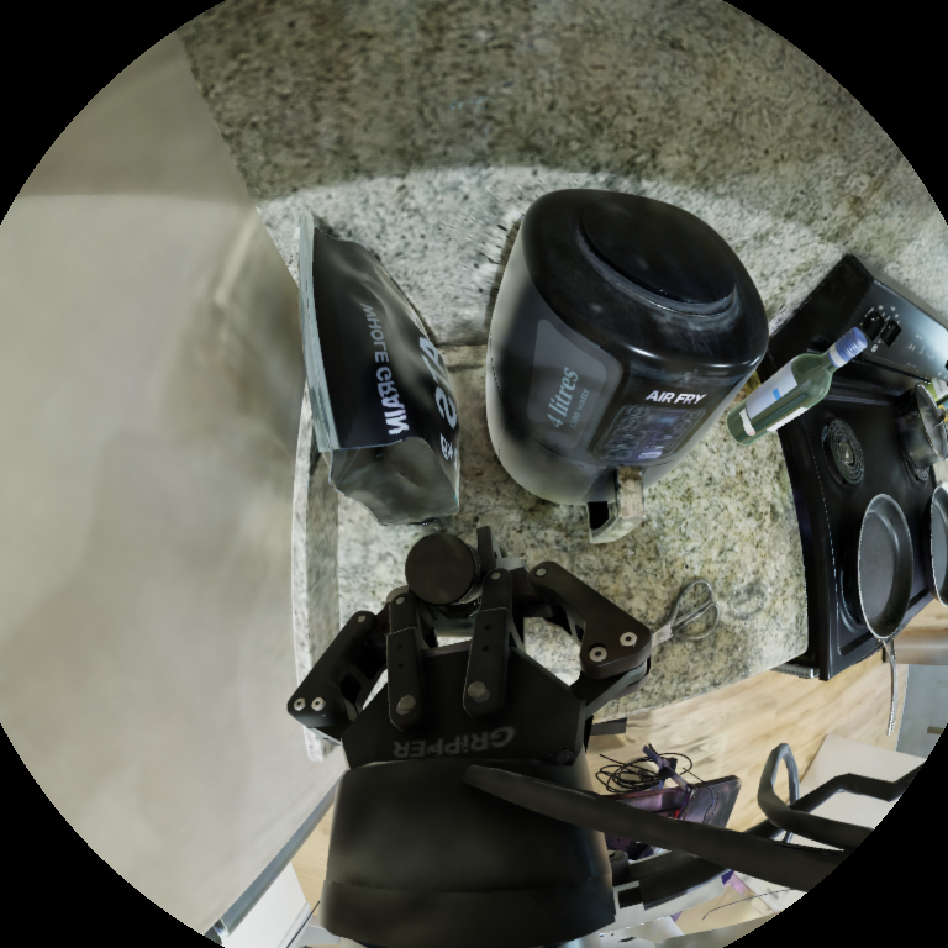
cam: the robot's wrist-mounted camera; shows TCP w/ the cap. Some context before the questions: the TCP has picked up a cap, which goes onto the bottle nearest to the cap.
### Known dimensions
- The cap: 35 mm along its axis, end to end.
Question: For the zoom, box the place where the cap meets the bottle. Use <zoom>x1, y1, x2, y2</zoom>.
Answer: <zoom>360, 500, 530, 670</zoom>
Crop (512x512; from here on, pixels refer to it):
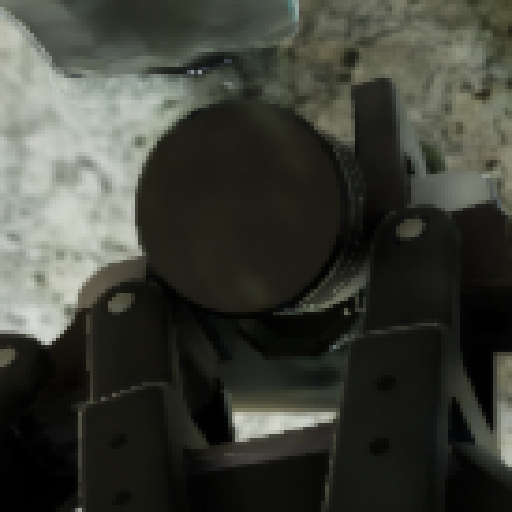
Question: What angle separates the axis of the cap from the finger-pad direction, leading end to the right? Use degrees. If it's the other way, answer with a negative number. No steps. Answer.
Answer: 0
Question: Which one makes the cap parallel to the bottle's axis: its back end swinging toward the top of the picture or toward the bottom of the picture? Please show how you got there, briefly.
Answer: Leading end at [298, 220]
30 mm back along its center line: [248, 209]
If it were straight, that would be at [286, 216]
The difference has a component of 6.7 px toward the top of the picture
At about 7.06 px/mm, that's 6.7 / 7.06 = 0.9 mm
Its back end leans asin(0.9 / 30) = 2° that way, so its leading end points toward the bottom of the picture
Final answer: down
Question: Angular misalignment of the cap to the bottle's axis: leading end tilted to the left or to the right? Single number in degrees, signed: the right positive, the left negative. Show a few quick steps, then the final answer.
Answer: Leading end at [298, 220]
30 mm back along its center line: [248, 209]
If it were straight, that would be at [286, 216]
The difference has a component of 38.5 px to the left
At about 7.17 px/mm, that's 38.5 / 7.17 = 5.4 mm
Its back end leans asin(5.4 / 30) = 10° that way, so its leading end points to the right
Final answer: 10
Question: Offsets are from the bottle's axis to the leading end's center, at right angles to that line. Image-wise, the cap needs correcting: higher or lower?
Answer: Lower
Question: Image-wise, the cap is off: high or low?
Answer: High
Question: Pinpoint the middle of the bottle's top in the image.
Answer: [289, 293]
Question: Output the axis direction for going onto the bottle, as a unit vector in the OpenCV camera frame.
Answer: [0.01, 0.28, 0.96]
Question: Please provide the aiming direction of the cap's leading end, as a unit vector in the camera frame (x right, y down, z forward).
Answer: [0.19, 0.31, 0.93]
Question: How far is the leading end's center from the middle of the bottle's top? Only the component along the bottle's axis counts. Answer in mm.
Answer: Hard to tell when looking along the axis: probably 5 to 26 mm. A side view would settle it.
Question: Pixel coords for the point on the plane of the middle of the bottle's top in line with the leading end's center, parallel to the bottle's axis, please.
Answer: [303, 222]
